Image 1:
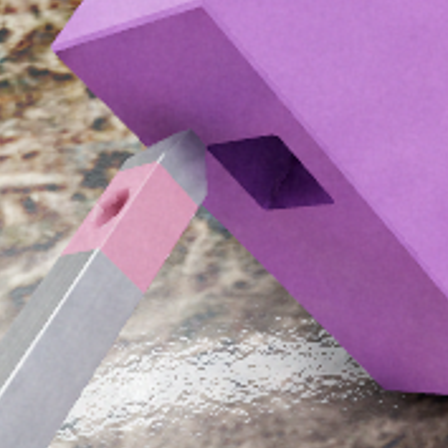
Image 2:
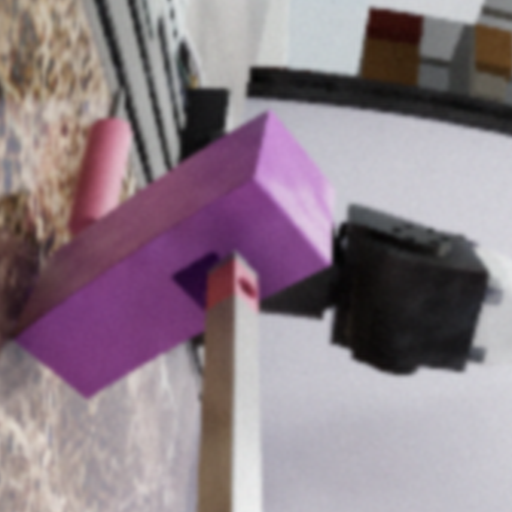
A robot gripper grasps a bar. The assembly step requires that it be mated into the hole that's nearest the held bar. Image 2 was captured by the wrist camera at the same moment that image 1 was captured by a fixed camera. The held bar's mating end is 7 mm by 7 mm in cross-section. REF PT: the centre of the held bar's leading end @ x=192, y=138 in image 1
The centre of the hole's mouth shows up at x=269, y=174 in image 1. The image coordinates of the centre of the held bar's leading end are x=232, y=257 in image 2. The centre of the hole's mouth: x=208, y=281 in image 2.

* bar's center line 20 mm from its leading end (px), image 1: x=101, y=275
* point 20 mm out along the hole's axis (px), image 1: x=190, y=319
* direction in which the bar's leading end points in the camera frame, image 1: [0.42, -0.76, 0.50]
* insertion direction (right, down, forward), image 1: [0.41, -0.81, 0.41]
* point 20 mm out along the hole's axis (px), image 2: x=195, y=337
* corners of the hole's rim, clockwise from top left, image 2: x=169, y=276, x=213, y=250, x=247, y=287, x=204, y=311
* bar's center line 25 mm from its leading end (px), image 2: x=231, y=329
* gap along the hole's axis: 2.2 mm
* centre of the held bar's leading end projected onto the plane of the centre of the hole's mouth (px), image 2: x=233, y=252
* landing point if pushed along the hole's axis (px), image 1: x=201, y=123
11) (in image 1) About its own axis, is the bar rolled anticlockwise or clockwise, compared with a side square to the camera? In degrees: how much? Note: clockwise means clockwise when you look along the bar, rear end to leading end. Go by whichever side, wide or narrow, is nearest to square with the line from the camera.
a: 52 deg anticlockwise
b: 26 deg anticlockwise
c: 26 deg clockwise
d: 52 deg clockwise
c
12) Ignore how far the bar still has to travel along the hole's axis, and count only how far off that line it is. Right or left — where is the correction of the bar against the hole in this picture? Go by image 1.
Right
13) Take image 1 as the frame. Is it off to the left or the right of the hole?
left
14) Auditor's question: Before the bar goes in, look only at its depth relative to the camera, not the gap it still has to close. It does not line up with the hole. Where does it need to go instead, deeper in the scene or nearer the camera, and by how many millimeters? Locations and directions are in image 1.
Deeper in the scene, 2.1 mm
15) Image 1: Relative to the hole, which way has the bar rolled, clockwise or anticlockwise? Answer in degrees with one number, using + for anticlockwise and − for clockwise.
2
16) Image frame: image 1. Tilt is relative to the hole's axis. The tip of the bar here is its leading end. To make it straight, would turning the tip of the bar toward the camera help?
Yes
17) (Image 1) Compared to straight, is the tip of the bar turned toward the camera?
No
